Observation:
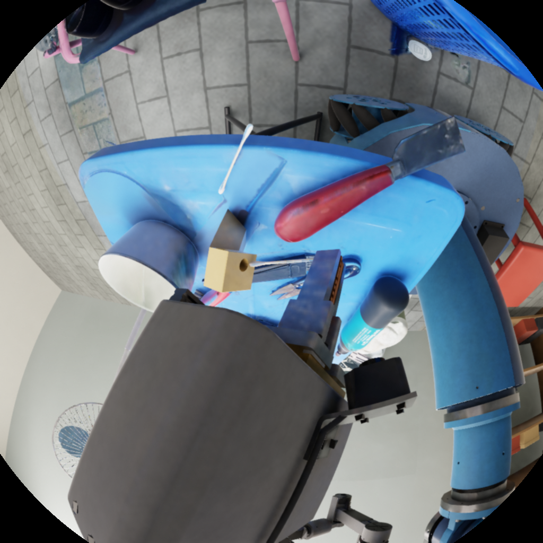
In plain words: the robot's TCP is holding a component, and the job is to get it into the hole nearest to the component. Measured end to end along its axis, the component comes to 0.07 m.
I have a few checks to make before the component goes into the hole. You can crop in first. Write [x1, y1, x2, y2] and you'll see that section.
[210, 220, 310, 320]
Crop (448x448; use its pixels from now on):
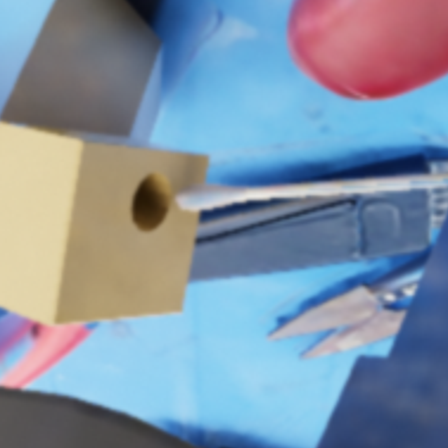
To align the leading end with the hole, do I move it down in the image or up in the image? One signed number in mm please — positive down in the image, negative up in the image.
+1.8
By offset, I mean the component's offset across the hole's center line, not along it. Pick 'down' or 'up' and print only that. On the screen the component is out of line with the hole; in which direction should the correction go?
down
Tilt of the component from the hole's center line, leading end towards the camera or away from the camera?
away
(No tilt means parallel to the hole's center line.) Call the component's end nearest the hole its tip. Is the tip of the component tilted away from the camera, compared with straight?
Yes
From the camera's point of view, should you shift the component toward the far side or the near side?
The near side
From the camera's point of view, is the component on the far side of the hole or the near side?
The far side
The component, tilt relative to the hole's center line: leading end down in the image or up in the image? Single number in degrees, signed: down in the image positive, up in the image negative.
+15
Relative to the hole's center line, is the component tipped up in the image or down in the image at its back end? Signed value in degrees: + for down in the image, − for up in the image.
-15
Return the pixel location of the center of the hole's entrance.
[151, 202]
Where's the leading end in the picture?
[178, 198]
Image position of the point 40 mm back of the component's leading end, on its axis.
[380, 182]
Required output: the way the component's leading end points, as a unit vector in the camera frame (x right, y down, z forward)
[-0.84, 0.04, 0.55]
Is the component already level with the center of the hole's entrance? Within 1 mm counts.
yes
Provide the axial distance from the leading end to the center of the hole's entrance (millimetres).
0.3 mm
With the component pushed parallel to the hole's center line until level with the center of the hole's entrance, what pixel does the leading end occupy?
[177, 198]
